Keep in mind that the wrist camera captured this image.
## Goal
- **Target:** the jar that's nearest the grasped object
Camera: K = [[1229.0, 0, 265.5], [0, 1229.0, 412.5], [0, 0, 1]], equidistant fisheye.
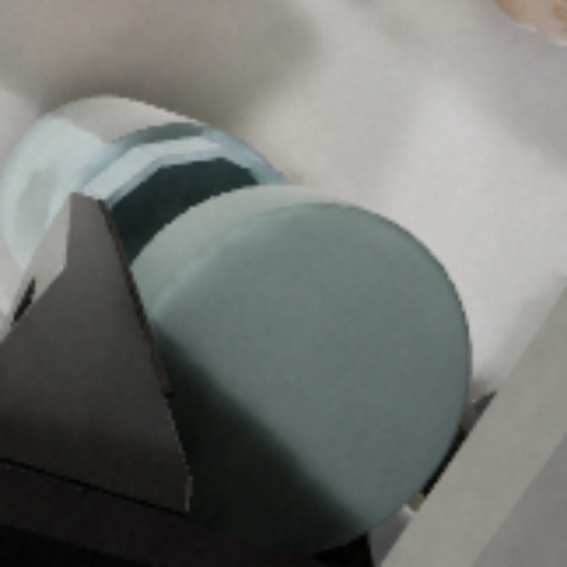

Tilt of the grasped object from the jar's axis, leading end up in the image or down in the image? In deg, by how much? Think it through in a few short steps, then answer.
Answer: Leading end at (264, 351)
10 mm back along its center line: (293, 374)
If it were straight, that would be at (293, 374)
The difference has a component of 0.3 px down in the image
At about 8.2 px/mm, that's 0.3 / 8.2 = 0.0 mm
Its tail end leans asin(0.0 / 10) = 0° that way
=> 0°

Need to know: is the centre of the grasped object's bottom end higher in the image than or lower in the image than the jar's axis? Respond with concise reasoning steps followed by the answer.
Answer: Leading end at (264, 351), jar at (203, 275)
Gap along the axis ≈ 23.2 mm
Pushed straight on, it lands at (209, 306)
Its miss has a component of 31.0 px down in the image
Scale that way ≈ 6.93 px/mm
Offset = 31.0 / 6.93 = 4.5 mm
=> Lower
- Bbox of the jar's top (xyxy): [79, 150, 321, 397]
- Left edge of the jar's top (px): (76, 286)
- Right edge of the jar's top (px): (323, 266)
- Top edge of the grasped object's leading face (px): (264, 182)
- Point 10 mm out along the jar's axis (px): (225, 291)
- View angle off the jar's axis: 21°
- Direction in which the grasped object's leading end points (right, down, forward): [-0.33, -0.32, 0.89]
